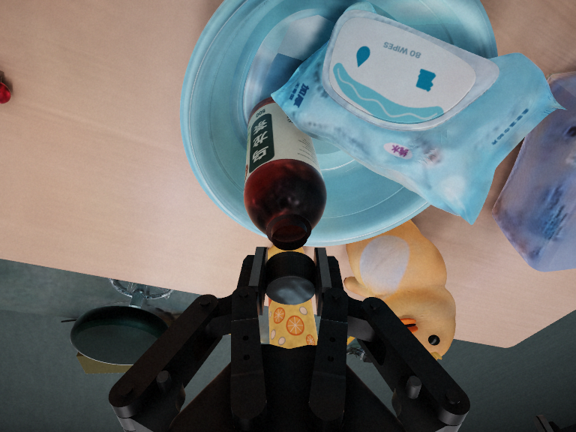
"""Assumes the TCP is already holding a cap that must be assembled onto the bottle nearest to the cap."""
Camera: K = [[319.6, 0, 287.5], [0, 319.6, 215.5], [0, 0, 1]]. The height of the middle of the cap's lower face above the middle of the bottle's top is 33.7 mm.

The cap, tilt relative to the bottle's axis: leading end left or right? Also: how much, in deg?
right, 5°

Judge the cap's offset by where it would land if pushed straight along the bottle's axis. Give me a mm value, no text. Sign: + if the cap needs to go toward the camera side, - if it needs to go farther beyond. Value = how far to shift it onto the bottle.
-2

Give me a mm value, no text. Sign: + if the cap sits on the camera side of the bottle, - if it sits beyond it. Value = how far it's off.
2

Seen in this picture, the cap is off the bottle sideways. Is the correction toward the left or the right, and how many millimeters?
Toward the right, 2 mm
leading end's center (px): (290, 267)
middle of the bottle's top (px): (289, 231)
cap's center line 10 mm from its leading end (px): (290, 280)
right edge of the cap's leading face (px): (315, 266)
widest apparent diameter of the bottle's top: 46 px
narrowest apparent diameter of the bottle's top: 33 px
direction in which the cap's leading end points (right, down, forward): [0.02, -0.67, 0.75]
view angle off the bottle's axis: 44°
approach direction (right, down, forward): [-0.08, -0.66, 0.75]
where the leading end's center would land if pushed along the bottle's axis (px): (286, 229)
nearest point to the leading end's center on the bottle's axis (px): (293, 269)
